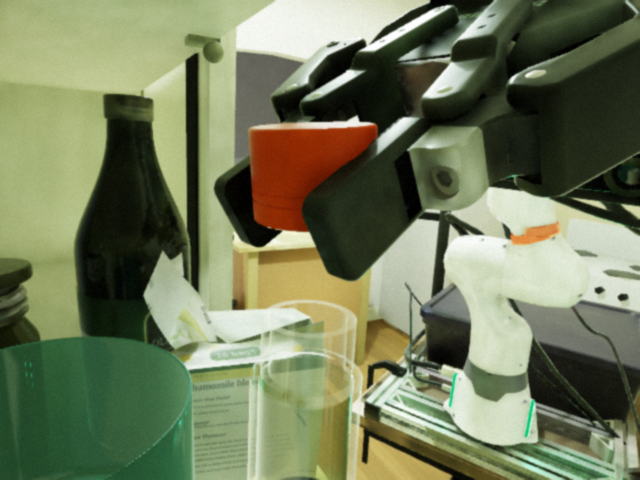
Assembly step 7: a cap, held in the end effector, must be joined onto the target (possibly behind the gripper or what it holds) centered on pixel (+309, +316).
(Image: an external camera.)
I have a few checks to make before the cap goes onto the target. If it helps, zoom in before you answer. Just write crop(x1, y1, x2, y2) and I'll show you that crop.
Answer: crop(160, 110, 470, 420)
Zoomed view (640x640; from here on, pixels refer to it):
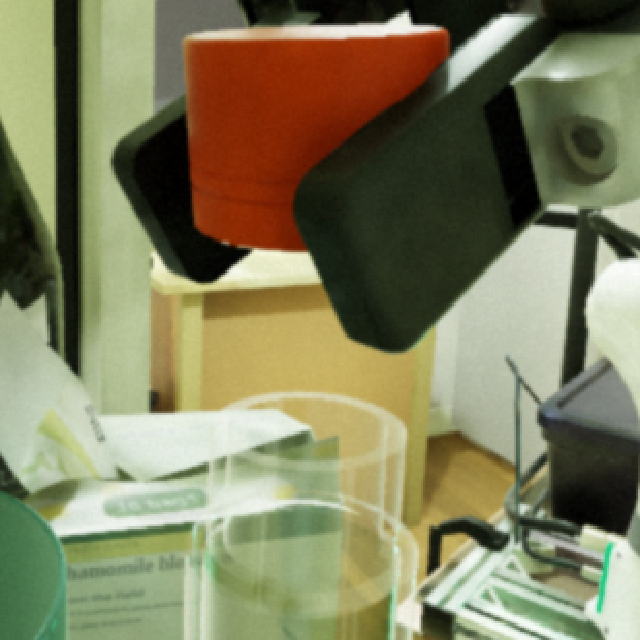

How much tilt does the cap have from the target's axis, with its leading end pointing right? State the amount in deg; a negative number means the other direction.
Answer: 5

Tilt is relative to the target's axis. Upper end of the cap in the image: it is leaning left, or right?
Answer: left

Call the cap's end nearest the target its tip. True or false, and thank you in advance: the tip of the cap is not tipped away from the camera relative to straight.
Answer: False

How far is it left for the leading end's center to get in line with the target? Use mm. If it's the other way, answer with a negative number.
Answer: 0
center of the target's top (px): x=308, y=427
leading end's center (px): x=321, y=216
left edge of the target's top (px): x=209, y=422
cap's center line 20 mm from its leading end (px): x=316, y=52
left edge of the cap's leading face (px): x=195, y=220
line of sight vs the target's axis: 67°
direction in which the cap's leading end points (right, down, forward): [0.03, 0.95, 0.31]
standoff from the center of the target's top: 28 mm
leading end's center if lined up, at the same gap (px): x=318, y=216
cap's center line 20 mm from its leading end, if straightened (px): x=330, y=52
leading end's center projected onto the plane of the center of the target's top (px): x=311, y=427
